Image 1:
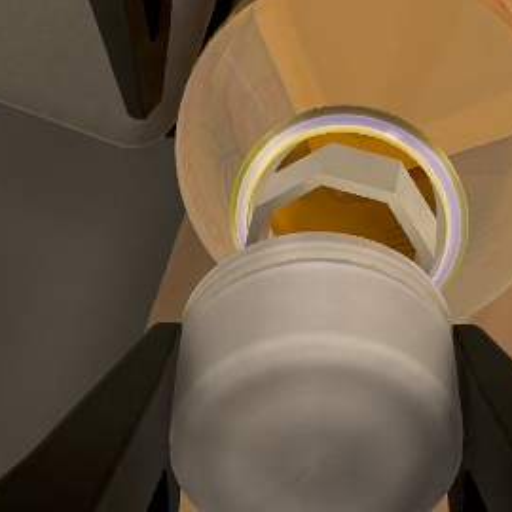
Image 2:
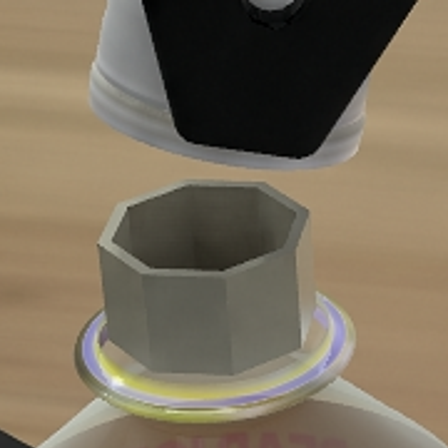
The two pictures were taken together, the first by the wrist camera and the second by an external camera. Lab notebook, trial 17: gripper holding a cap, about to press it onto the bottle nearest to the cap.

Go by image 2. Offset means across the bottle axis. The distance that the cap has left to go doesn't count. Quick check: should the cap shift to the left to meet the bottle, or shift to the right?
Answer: It should shift to the left.
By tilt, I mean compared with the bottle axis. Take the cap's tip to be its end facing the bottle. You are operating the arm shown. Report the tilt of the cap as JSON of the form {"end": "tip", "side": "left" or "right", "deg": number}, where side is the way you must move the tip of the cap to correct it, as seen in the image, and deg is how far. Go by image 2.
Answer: {"end": "tip", "side": "right", "deg": 14.1}
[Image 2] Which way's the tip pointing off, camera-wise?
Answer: Toward the camera.
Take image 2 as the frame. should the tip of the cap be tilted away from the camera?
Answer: yes
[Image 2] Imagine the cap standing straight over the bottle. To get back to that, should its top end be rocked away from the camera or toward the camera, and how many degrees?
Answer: Toward the camera, 7.7 degrees.
